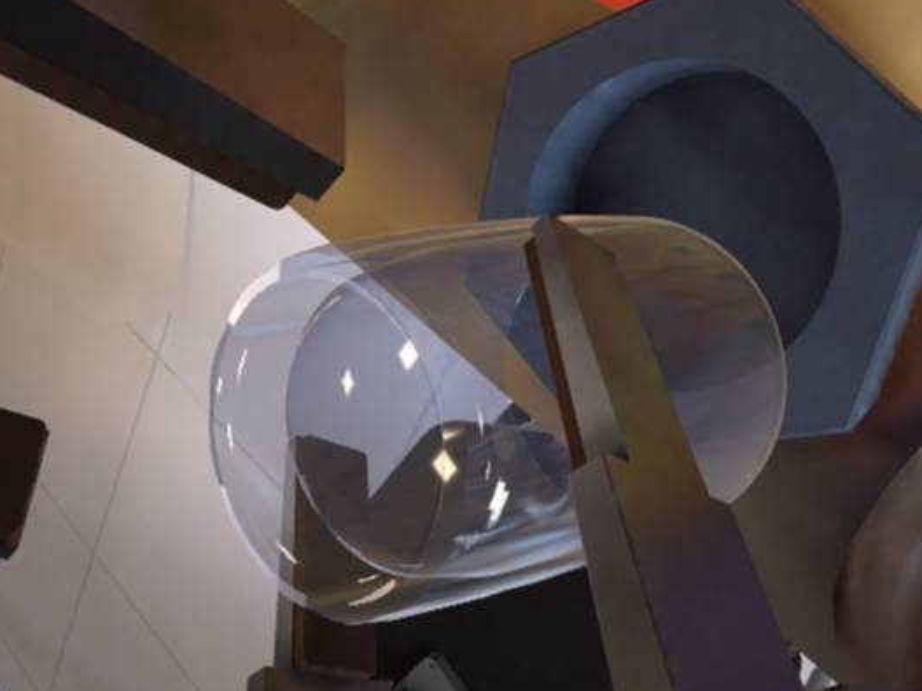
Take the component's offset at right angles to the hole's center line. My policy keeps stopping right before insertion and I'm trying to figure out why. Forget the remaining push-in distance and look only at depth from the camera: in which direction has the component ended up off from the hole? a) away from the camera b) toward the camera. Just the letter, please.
a
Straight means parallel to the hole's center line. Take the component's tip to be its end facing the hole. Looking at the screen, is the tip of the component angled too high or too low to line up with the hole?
Too low
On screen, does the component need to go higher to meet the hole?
Yes
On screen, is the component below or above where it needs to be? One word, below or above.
below
